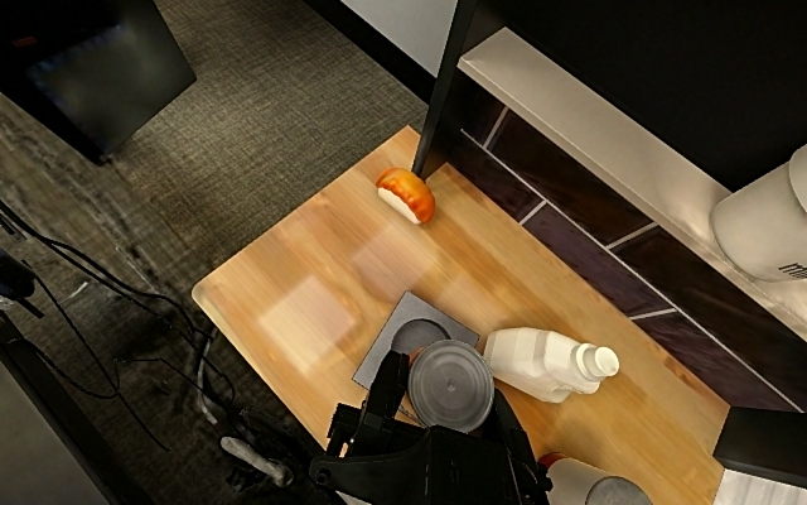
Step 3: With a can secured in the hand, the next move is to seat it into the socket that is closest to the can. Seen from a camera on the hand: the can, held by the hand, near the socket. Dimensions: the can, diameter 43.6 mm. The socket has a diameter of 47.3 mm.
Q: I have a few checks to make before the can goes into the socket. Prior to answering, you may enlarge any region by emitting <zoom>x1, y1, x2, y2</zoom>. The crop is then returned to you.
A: <zoom>330, 280, 540, 490</zoom>
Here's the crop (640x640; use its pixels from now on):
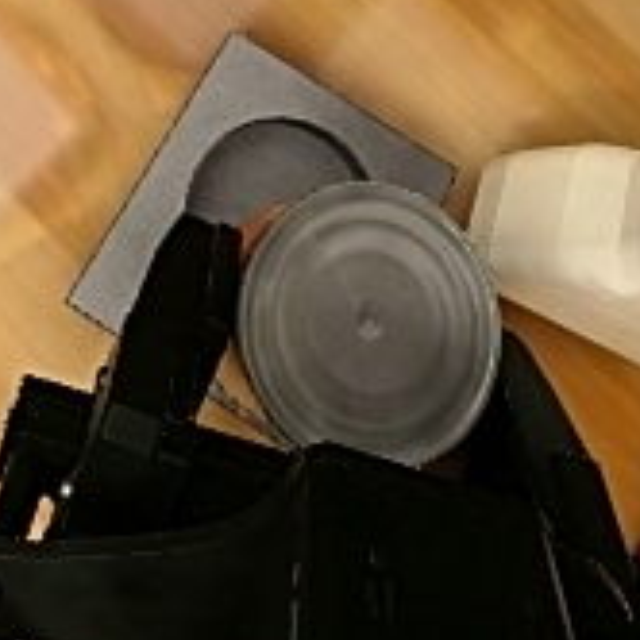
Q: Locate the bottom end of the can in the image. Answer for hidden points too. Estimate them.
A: [292, 311]
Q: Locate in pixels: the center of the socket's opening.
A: [282, 217]
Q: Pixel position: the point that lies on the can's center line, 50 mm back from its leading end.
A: [354, 318]
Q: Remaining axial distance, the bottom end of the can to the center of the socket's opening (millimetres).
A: Can't tell exactly when looking along the axis: roughly 0 to 23 mm. A side view would help.
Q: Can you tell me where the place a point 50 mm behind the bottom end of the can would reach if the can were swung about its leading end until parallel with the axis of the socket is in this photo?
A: [352, 319]
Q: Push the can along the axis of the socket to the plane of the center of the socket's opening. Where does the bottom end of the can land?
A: [281, 309]
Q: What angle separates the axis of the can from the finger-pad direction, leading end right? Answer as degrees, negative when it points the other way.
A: -1
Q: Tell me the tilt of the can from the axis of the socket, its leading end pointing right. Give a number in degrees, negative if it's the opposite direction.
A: 0
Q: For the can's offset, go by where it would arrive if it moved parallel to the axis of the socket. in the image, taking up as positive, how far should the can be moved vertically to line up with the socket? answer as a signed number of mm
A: +20.4 mm
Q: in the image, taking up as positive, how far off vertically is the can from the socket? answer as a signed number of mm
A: -20.4 mm
